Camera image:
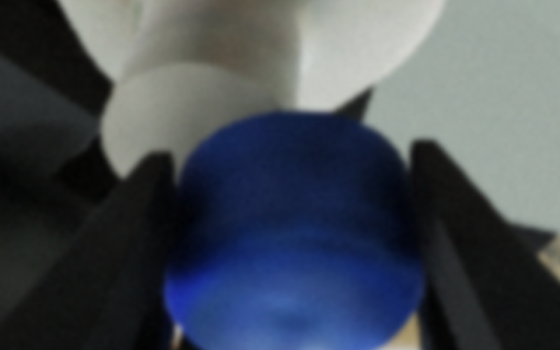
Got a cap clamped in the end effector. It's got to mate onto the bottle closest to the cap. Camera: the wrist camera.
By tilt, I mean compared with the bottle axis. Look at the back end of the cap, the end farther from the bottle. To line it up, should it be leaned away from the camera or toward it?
Toward it
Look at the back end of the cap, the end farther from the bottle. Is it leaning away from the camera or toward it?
Away
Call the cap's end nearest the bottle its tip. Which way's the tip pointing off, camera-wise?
Toward the camera.
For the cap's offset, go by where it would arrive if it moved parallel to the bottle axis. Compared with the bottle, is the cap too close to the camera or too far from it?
Too far
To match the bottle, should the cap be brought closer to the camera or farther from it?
Closer
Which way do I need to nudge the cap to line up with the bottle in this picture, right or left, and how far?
Left, 12.9 mm
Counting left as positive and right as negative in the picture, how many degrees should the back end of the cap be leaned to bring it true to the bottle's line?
6.3°
